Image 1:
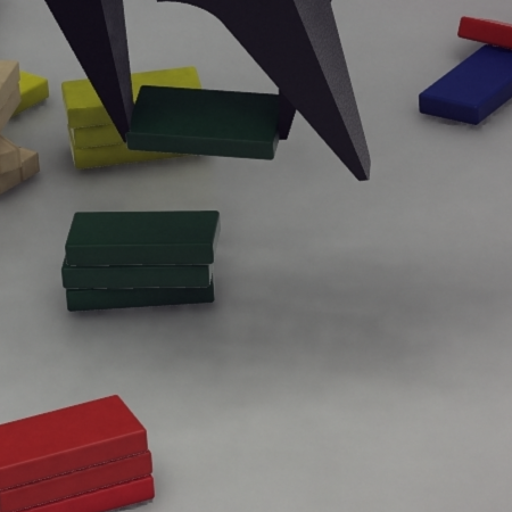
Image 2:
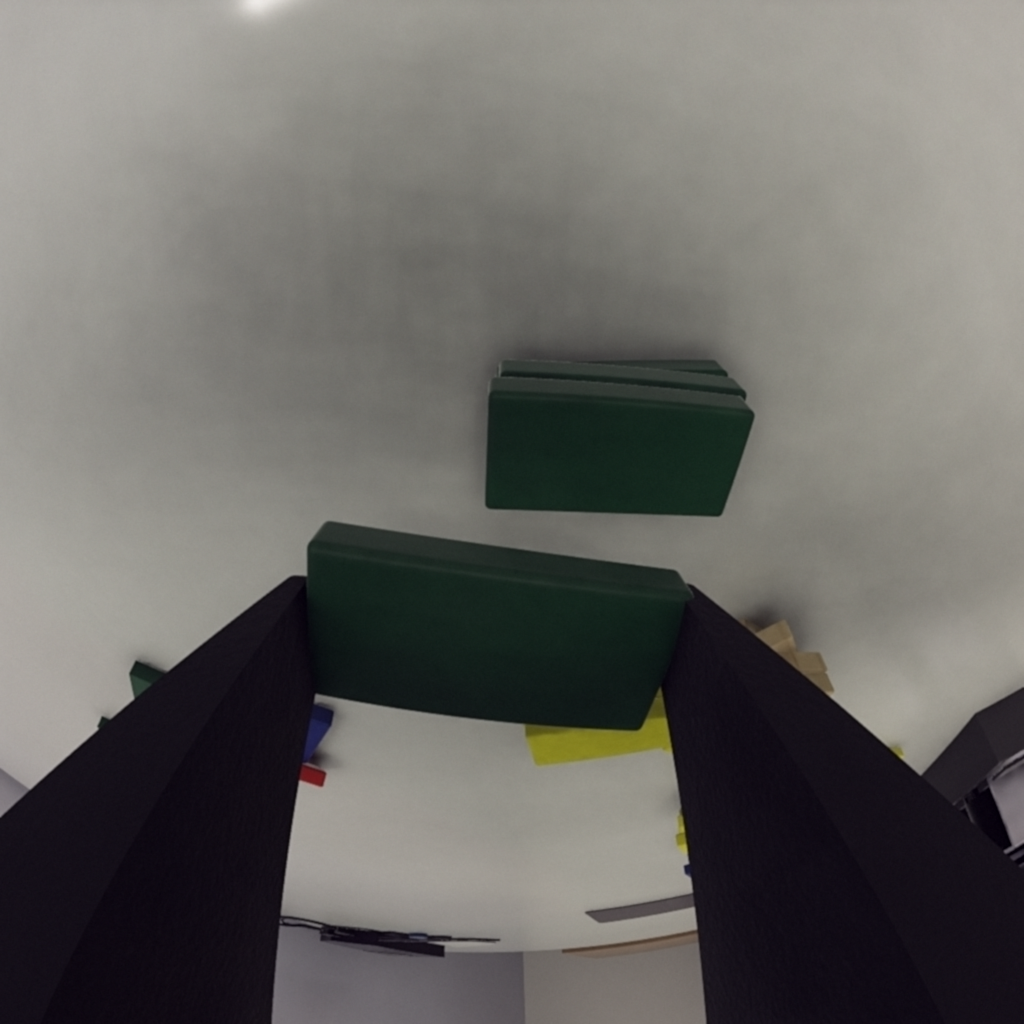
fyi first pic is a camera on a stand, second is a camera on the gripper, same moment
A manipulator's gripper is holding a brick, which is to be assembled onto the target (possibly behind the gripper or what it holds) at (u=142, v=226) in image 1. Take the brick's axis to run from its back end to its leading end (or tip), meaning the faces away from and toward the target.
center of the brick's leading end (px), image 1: (207, 131)
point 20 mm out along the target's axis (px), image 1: (137, 163)
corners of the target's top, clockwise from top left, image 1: (73, 210), (220, 208), (212, 243), (63, 245)
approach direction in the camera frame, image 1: [0.07, 0.88, 0.47]
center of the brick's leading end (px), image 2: (492, 621)
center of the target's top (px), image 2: (621, 462)
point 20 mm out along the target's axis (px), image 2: (651, 547)
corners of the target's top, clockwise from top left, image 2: (486, 391), (760, 412), (723, 520), (483, 513)
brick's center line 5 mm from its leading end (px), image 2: (492, 646)
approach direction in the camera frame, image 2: [-0.02, -0.61, 0.79]
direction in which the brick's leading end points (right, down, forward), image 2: [-0.03, -0.37, 0.93]
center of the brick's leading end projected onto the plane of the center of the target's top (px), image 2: (493, 494)
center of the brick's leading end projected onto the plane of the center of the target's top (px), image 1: (213, 214)

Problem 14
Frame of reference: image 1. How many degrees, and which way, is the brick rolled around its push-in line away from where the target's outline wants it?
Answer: 7° clockwise.

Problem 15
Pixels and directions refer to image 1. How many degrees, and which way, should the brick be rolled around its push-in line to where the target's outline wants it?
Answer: 7° counterclockwise.

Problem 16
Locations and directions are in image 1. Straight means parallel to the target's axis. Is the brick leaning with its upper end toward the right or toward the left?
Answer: Its upper end is leaning toward the left.

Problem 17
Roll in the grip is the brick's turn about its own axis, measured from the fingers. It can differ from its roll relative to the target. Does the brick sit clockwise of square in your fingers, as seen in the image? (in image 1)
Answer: Yes

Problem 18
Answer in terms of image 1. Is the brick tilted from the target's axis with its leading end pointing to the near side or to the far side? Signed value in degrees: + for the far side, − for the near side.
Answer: 16

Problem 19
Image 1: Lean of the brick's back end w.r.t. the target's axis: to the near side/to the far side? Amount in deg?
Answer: 16° to the near side

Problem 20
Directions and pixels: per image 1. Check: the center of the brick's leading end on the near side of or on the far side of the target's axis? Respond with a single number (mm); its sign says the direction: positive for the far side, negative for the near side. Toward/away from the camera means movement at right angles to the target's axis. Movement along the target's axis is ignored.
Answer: 4.2

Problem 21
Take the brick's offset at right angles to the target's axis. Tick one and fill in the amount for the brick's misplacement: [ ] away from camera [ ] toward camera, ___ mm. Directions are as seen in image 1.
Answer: Away from camera, 4.2 mm

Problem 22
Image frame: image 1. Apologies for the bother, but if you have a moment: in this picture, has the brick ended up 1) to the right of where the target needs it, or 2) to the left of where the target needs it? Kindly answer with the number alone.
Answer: 1
